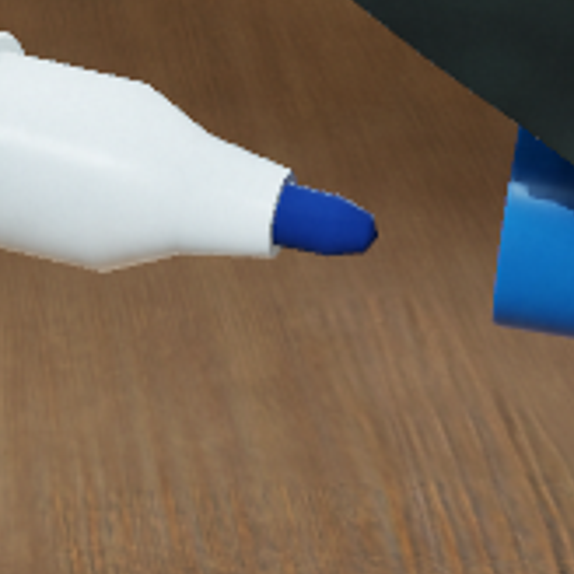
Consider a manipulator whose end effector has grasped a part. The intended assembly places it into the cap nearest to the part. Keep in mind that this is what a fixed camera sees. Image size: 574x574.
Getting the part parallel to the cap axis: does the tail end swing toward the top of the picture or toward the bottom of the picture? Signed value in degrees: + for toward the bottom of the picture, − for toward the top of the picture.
4
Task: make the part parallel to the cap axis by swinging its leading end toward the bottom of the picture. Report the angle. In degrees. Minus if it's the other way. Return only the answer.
-4
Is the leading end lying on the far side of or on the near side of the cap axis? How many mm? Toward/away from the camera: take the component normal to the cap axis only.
Hard to tell from this view: probably between 12.0 mm to the near side and 10.0 mm to the far side. A closer look or another angle would help.
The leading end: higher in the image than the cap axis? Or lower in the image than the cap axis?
Lower
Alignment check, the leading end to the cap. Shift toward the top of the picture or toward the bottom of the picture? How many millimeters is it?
Up, 3.3 mm
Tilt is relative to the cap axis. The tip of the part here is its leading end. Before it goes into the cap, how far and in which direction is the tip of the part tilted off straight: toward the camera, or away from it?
6° toward the camera
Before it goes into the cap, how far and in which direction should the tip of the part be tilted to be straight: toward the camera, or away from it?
6° away from the camera
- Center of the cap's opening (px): (510, 205)
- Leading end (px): (378, 236)
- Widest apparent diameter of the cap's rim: 212 px
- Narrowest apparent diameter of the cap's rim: 9 px
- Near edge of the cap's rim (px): (506, 203)
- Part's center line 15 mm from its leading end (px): (160, 185)
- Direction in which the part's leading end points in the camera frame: [0.94, 0.21, -0.28]
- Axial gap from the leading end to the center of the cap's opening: 8.1 mm
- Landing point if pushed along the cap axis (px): (504, 256)
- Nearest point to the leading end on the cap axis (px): (384, 185)
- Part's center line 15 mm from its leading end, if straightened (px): (152, 200)
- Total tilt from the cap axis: 7°
